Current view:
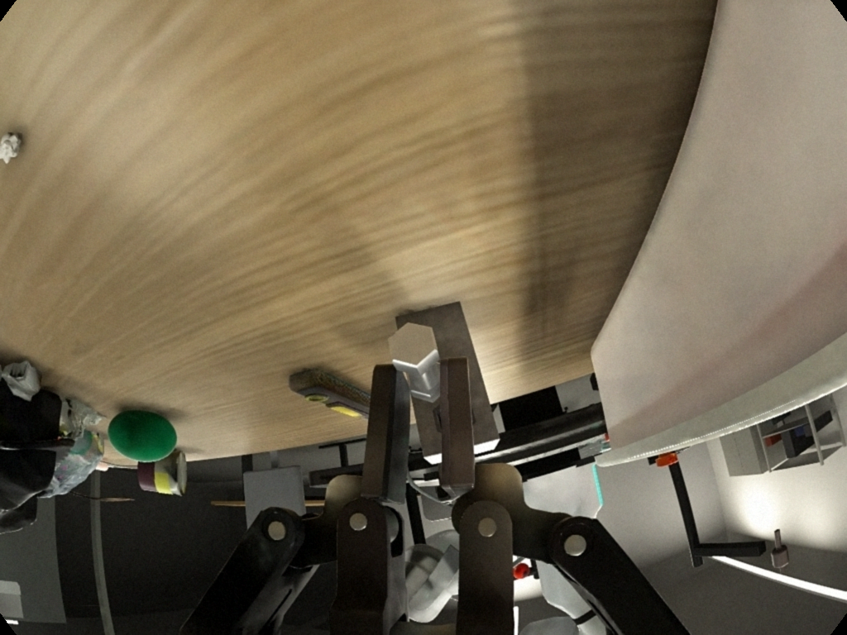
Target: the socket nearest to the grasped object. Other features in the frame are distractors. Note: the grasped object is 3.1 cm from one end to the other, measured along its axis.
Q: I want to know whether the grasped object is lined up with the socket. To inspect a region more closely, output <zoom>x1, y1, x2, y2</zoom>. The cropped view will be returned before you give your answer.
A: <zoom>370, 320, 520, 470</zoom>
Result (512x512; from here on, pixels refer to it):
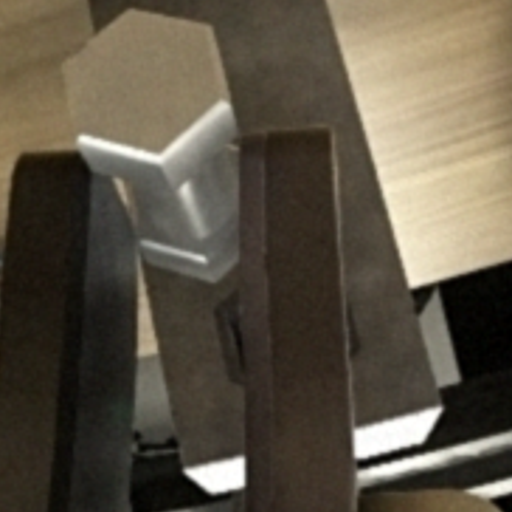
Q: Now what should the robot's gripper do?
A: Swing the grasped object's tail end 2.0 deg right, pivoting on its leading end. Shift the grasped object 6.7 mm right and 3.2 mm down in the image. Then push it straight in.
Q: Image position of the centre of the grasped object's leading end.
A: (201, 219)
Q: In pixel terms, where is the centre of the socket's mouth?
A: (286, 330)
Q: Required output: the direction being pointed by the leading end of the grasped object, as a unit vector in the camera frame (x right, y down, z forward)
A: [0.15, 0.49, 0.86]
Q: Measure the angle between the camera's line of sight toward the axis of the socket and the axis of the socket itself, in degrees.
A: 12.2 deg
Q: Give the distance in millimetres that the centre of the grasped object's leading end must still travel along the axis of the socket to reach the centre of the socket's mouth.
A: Hard to tell when looking along the axis: roughly 26 to 42 mm. A look from the side would help.
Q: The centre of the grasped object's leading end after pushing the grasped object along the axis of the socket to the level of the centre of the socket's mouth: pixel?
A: (232, 307)
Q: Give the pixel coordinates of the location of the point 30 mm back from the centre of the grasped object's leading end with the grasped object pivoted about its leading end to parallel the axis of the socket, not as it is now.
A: (159, 98)
